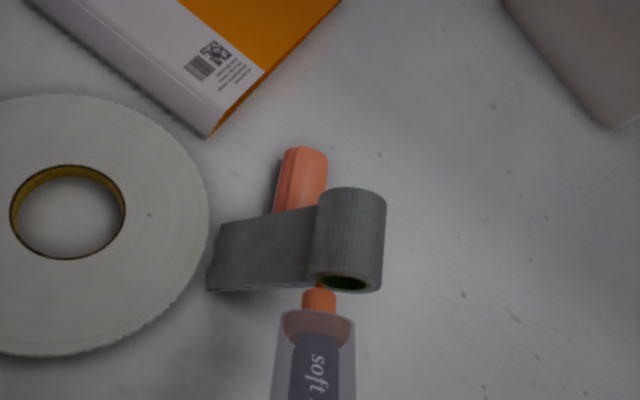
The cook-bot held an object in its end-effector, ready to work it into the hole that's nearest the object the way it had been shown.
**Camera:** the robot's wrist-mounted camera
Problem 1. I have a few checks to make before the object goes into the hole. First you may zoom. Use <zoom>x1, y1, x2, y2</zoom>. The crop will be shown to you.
<zoom>260, 230, 420, 390</zoom>
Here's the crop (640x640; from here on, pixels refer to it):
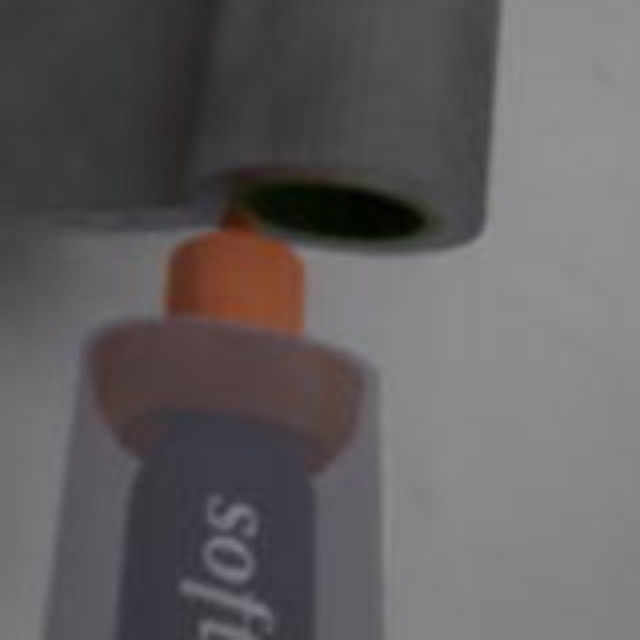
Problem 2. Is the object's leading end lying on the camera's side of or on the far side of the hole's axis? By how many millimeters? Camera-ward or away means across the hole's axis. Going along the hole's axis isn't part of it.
Far side, 0.6 mm
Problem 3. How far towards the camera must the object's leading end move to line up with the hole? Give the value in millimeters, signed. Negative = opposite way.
0.6
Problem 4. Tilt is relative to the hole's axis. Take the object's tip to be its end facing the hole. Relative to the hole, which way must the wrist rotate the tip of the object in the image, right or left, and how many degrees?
Right, 4 degrees
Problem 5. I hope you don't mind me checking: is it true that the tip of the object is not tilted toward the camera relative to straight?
Yes
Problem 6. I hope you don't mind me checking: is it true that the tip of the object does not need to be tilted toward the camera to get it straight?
No
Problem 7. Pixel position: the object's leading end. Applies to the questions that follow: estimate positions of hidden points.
(240, 209)
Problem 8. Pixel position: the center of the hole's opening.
(334, 213)
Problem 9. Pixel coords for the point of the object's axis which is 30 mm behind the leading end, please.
(222, 526)
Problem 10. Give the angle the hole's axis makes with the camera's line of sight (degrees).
74°
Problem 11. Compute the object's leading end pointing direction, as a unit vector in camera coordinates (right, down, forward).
[0.04, -0.65, 0.76]
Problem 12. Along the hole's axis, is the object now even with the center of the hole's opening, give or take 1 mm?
Yes
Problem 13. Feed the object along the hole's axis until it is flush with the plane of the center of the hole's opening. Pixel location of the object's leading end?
(241, 202)
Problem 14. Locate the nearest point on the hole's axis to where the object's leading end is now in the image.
(333, 220)
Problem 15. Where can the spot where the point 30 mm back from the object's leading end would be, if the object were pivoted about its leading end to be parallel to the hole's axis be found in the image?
(191, 569)
